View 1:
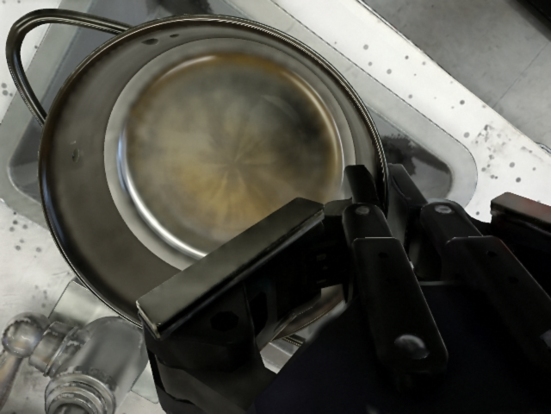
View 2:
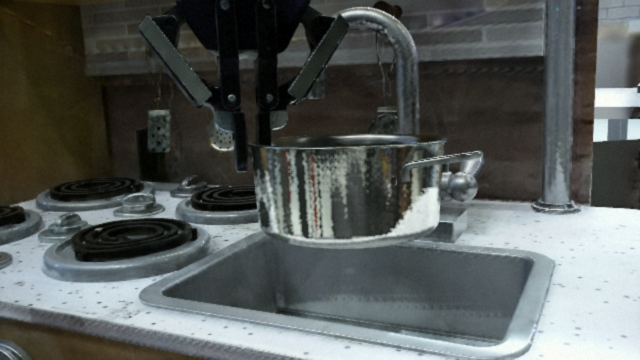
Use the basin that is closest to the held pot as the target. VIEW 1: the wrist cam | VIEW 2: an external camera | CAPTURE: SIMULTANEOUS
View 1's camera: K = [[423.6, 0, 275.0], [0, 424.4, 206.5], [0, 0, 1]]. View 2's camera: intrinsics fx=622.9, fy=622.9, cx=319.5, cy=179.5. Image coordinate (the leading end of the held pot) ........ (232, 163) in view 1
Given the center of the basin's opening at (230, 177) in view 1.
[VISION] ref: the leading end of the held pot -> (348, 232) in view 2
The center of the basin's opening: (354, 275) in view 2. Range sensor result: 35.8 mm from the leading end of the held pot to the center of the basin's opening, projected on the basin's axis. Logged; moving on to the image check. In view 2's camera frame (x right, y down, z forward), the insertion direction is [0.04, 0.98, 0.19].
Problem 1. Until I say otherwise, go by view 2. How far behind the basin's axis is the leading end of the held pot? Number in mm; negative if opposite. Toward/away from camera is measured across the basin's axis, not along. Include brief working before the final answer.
View 2: leading end at (348, 232), basin at (354, 275)
View 1: leading end at (232, 163), basin at (230, 177)
Let g be the gap along the axis, d the offset away from view 2's camera, and s the offset to the right in view 2
s ≈ -2.6 mm
In view 2 it looks 28.3 mm out along the axis: 0.94 g + 0.34 d = 28.3
In view 1 it looks -6.9 mm out along the axis: 0.25 g + 0.93 d + 0.27 s = -6.9
Solving: g = 36.0 mm, d = -16.3 mm
Answer: -16.3
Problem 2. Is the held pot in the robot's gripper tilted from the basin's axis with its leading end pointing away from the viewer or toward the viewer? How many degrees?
4 degrees toward
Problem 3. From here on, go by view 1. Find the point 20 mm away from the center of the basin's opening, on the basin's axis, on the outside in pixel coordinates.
(226, 185)
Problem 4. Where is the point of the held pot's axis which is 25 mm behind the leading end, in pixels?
(225, 177)
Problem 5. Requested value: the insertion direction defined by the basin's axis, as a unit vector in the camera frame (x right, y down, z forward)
[0.01, -0.29, 0.96]
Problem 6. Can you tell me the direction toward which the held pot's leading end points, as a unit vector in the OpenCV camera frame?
[0.03, -0.35, 0.94]
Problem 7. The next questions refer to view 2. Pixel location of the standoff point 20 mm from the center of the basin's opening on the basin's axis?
(353, 247)
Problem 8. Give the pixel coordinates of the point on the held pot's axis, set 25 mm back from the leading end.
(348, 195)
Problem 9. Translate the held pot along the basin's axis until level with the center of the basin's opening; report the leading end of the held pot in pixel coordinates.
(350, 283)
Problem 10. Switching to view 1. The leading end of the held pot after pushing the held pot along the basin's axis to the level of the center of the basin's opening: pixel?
(239, 151)
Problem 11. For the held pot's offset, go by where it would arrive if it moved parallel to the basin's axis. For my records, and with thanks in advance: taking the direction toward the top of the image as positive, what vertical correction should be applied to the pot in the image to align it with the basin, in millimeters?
-15.3 mm
